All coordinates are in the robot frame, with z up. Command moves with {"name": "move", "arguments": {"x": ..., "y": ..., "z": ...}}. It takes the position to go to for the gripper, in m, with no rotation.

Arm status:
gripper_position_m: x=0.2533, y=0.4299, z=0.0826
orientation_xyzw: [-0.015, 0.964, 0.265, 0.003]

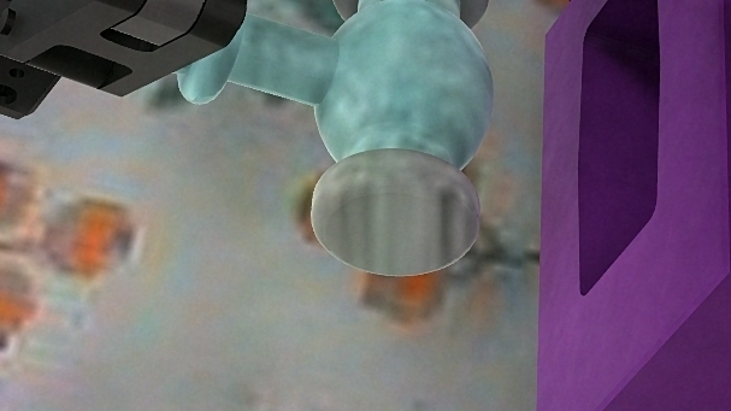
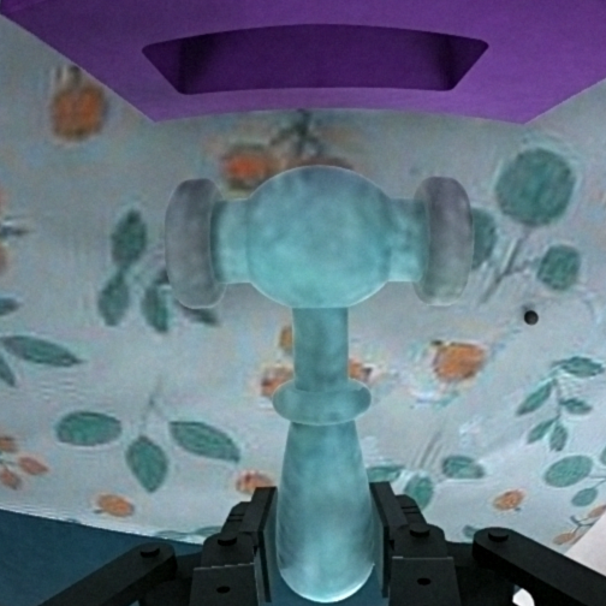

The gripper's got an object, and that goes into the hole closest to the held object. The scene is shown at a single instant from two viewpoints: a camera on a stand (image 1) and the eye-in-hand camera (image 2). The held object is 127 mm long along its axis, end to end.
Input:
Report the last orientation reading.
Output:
[-0.015, 0.964, 0.265, 0.003]
